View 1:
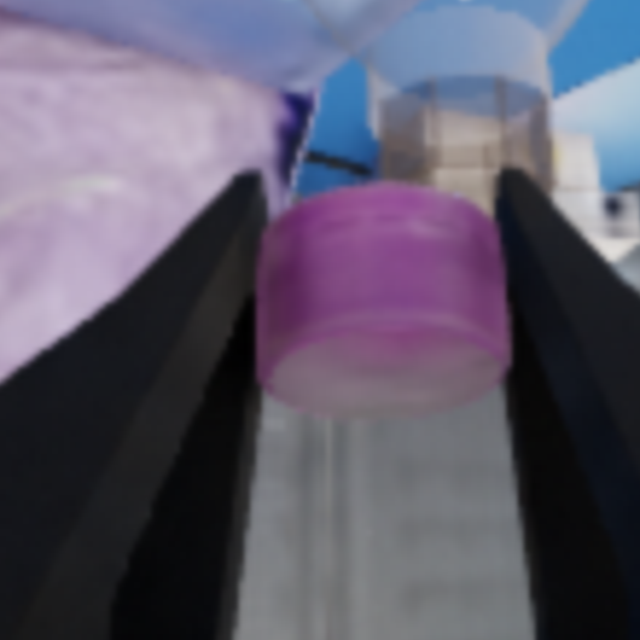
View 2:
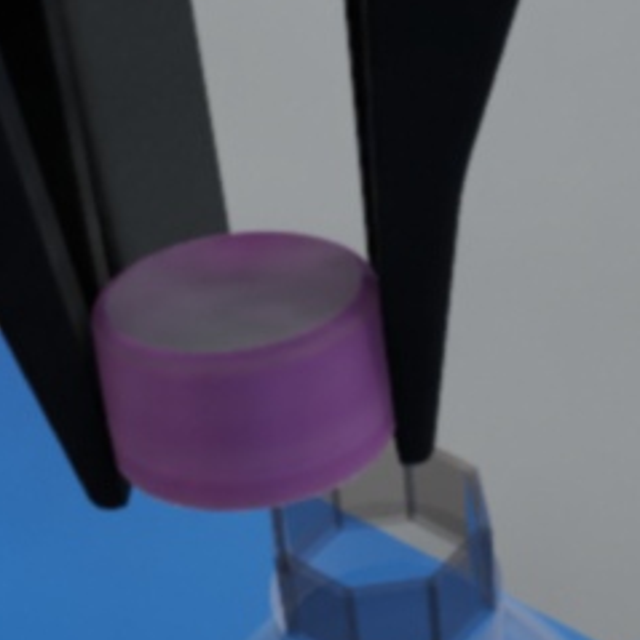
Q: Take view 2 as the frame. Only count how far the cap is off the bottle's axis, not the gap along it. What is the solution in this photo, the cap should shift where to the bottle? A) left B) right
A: B
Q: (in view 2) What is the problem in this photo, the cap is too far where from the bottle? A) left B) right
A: A
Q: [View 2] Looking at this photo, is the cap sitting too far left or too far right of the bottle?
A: It's sitting too far left.
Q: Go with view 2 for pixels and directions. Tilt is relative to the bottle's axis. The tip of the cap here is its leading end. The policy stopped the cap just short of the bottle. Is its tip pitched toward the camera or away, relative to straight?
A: Its tip is pitched toward the camera.
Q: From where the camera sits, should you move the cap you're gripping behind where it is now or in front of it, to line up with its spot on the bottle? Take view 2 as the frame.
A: In front
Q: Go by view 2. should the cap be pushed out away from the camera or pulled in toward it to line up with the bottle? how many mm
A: pulled in toward the camera, 6.0 mm
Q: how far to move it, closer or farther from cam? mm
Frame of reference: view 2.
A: closer, 6.0 mm
